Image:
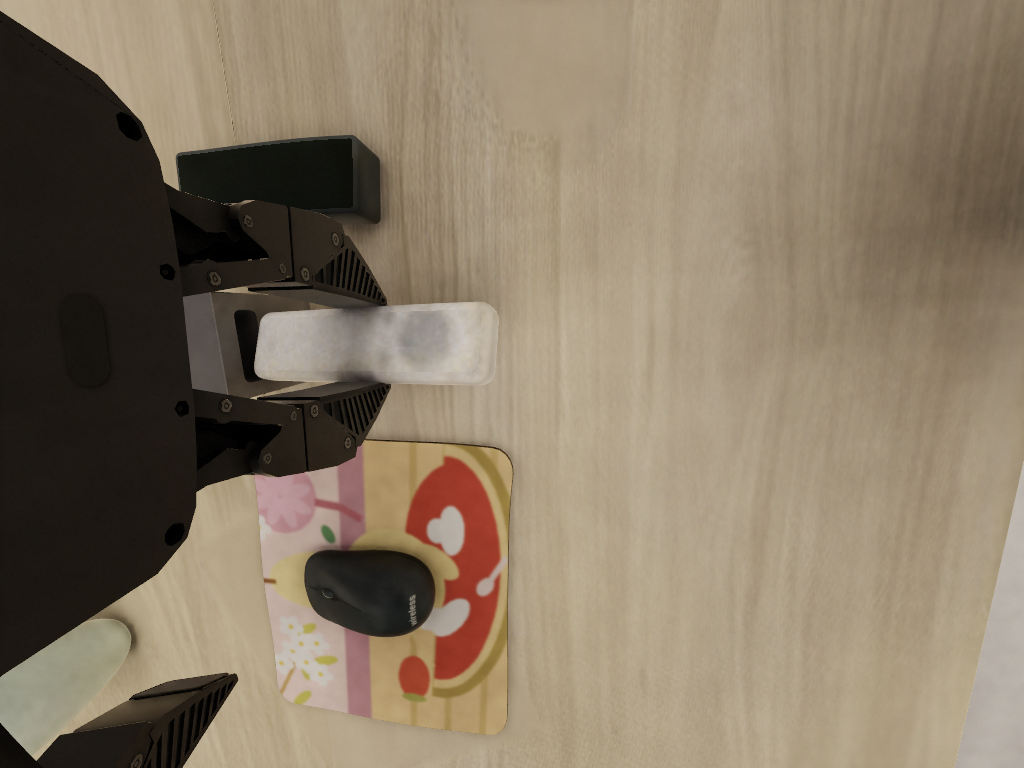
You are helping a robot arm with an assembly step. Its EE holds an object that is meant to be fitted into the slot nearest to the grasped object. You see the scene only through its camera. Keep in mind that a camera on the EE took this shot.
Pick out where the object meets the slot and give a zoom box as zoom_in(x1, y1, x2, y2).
zoom_in(160, 220, 480, 540)
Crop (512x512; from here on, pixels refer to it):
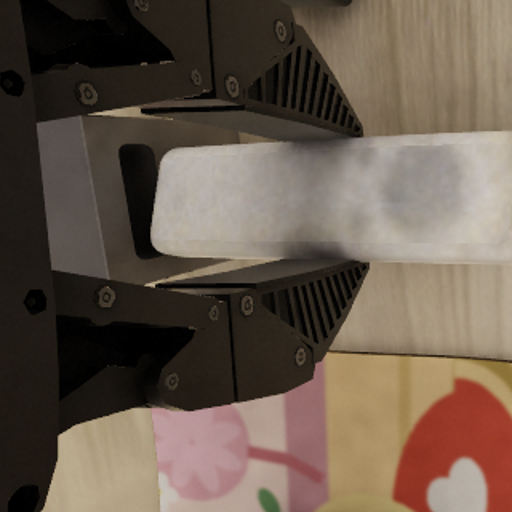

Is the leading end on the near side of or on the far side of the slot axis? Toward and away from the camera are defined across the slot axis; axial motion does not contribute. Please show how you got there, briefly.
Leading end at (166, 202), slot at (144, 201)
Gap along the axis ≈ 4.2 mm
Pushed straight in, it lands at (156, 202)
Its miss has a component of 11.8 px to the far side
Scale that way ≈ 2.19 px/mm
Offset = 11.8 / 2.19 = 5.4 mm
So: far side

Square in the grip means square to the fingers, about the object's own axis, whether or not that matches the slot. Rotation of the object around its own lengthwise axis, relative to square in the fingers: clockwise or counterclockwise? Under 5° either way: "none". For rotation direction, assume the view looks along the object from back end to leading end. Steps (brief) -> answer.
Across its leading end, its midline runs from (160, 246) to (173, 159)
Square in the fingers, that would run from (170, 246) to (163, 157)
So it's rolled about 14° clockwise
So: clockwise

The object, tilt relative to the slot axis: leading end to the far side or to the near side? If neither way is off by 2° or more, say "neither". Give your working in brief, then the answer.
Leading end at (166, 202)
50 mm back along its center line: (274, 200)
If it were straight, that would be at (293, 199)
The difference has a component of 16.7 px to the near side
At about 1.66 px/mm, that's 16.7 / 1.66 = 10.1 mm
Its back end leans asin(10.1 / 50) = 12° that way, so its leading end points to the far side
So: far side

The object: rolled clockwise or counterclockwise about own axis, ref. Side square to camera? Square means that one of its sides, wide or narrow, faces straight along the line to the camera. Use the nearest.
clockwise

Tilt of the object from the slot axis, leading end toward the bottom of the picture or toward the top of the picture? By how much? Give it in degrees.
0°

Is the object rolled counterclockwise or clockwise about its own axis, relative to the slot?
clockwise

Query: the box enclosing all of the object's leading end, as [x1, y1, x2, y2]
[147, 157, 186, 247]

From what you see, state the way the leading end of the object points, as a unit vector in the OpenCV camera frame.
[-0.95, -0.02, 0.32]
